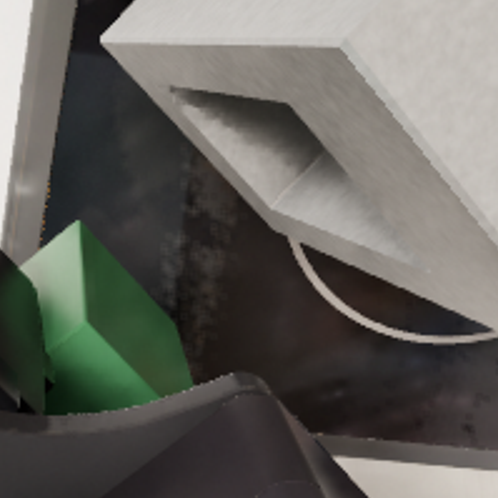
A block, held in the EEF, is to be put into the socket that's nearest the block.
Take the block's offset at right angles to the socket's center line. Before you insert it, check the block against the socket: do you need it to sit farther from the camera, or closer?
Closer
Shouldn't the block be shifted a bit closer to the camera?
Yes
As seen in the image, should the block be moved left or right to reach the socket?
Left
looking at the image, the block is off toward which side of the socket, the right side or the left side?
the right side
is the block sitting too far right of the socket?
yes
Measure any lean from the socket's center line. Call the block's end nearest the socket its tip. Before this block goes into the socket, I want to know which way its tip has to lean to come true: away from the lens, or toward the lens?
Away from the lens
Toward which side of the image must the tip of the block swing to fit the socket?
Left
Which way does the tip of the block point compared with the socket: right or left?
Right
